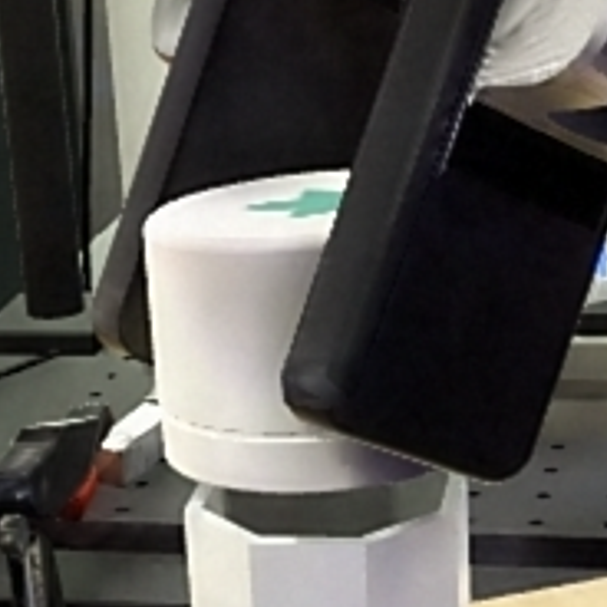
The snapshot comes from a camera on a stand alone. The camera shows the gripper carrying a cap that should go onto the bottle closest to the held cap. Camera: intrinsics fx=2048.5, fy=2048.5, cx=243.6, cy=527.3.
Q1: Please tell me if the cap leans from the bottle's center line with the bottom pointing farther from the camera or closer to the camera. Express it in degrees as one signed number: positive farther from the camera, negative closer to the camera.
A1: -3

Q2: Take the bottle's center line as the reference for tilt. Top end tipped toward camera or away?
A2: away

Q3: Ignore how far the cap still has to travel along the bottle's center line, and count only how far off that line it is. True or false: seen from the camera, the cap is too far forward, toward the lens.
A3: False

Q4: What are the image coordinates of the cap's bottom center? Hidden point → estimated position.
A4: [336, 437]

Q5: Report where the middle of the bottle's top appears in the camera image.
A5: [326, 490]

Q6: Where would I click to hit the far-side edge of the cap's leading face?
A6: [333, 389]

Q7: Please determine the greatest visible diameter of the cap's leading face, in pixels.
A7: 342 px

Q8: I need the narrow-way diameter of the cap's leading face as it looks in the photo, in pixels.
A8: 102 px

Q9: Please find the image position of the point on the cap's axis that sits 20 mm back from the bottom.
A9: [316, 210]

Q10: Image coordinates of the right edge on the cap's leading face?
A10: [508, 421]

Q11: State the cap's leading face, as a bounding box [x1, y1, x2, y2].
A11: [167, 387, 507, 494]

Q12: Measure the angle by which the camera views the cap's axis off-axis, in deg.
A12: 73°

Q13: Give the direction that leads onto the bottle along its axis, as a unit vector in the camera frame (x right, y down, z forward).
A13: [0.06, 0.92, 0.38]

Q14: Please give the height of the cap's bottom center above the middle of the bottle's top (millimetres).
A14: 3.4 mm

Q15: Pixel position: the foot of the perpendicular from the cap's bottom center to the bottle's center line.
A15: [324, 453]

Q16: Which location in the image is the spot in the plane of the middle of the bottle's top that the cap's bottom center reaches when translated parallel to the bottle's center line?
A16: [338, 473]
